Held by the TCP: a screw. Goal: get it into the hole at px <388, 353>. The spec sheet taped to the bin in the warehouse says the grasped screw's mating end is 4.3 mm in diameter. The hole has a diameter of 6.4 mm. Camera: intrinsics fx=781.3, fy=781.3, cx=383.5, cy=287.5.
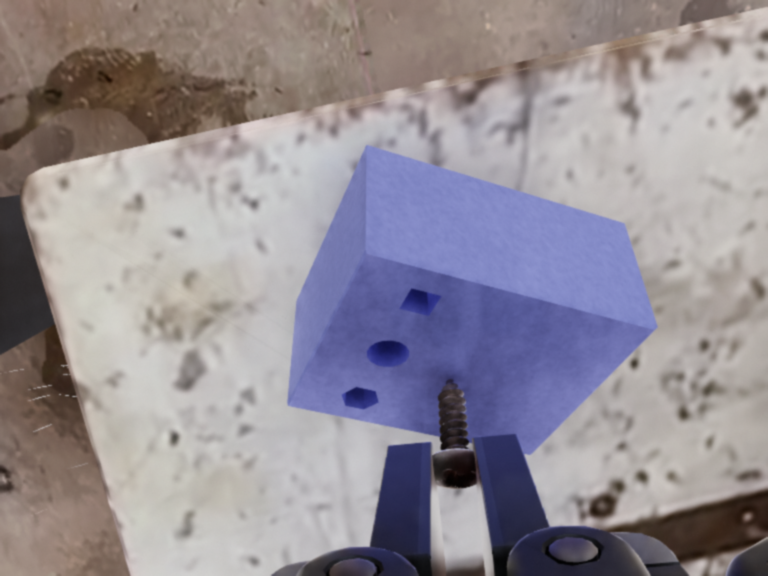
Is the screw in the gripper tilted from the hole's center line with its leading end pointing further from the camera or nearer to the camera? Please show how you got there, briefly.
Leading end at (449, 380)
10 mm back along its center line: (453, 437)
If it were straight, that would be at (454, 435)
The difference has a component of 2.1 px further from the camera
At about 3.61 px/mm, that's 2.1 / 3.61 = 0.6 mm
Its rear end leans asin(0.6 / 10) = 3° that way, so its leading end points nearer to the camera
So: Nearer
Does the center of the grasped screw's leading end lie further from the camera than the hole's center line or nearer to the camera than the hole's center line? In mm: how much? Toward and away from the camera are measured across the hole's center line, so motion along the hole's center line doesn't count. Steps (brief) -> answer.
Leading end at (449, 380), hole at (388, 353)
Gap along the axis ≈ 0.2 mm
Pushed straight in, it lands at (449, 379)
Its miss has a component of 28.6 px further from the camera
Scale that way ≈ 3.91 px/mm
Offset = 28.6 / 3.91 = 7.3 mm
So: Further, 7.3 mm
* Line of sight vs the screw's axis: 58°
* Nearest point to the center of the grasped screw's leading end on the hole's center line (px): (388, 355)
